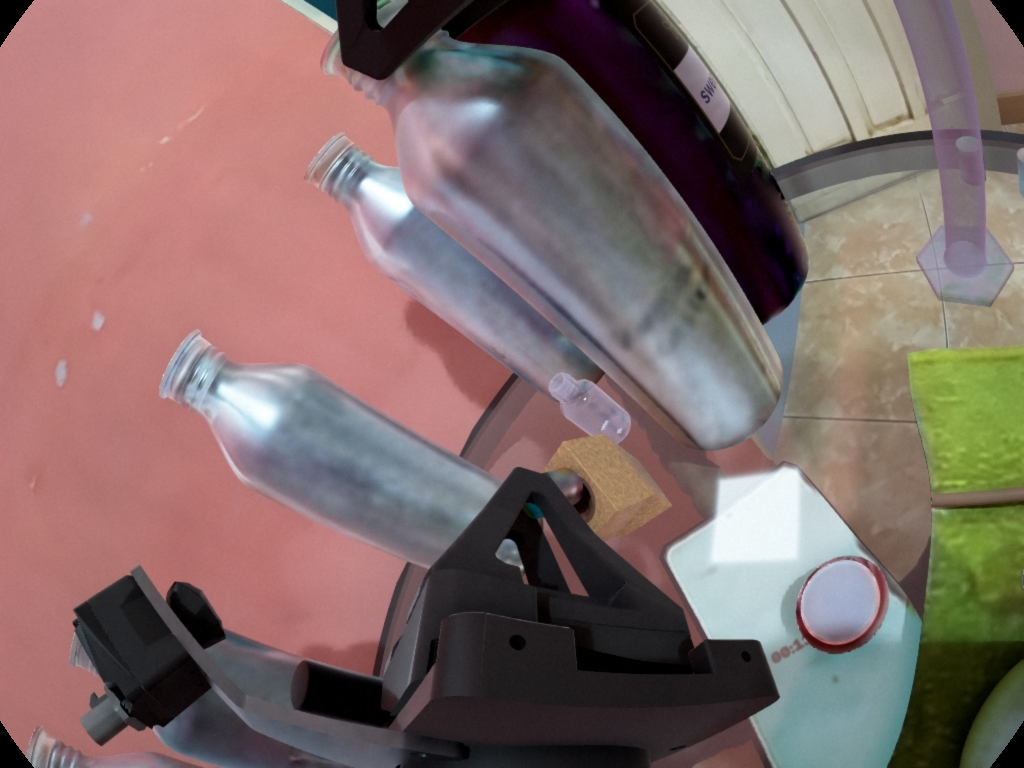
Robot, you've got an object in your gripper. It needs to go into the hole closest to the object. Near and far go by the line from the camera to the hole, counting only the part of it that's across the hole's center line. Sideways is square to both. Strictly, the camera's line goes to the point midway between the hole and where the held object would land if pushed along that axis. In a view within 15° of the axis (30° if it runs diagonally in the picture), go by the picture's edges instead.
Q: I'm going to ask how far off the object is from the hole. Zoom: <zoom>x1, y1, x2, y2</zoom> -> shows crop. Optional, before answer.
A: <zoom>540, 410, 660, 530</zoom>
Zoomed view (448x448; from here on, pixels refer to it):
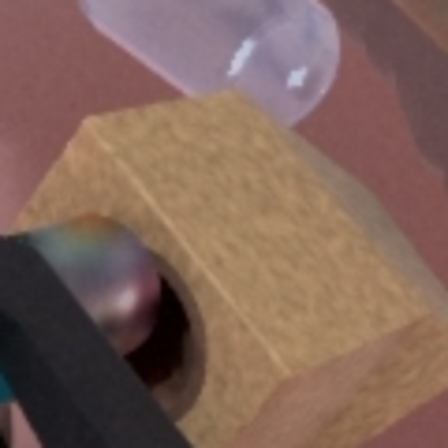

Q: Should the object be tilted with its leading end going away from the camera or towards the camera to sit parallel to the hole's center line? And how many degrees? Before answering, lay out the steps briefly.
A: If it were straight, the object would be seen about 45° from end-on
It's seen about 37° from end-on
Its back end leans 45 - 37 = 8° towards the camera, so its leading end points away from the camera
Answer: Towards, 8 deg

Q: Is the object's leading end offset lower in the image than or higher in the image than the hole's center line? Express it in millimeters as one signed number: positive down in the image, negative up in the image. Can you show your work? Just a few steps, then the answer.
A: Leading end at (98, 286), hole at (129, 337)
Gap along the axis ≈ 3.2 mm
Pushed straight in, it lands at (116, 280)
Its miss has a component of 58.0 px up in the image
Scale that way ≈ 8.71 px/mm
Offset = 58.0 / 8.71 = 6.7 mm
Answer: -6.7

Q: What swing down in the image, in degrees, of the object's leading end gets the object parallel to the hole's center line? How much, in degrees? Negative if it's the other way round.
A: 2

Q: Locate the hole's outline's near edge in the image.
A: (188, 319)

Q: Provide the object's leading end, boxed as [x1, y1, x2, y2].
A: [39, 213, 160, 357]

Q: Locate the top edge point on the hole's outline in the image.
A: (105, 259)

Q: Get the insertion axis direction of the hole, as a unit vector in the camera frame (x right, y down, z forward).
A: [0.76, -0.03, 0.65]

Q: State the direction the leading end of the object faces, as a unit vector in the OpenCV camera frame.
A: [0.67, -0.02, 0.74]
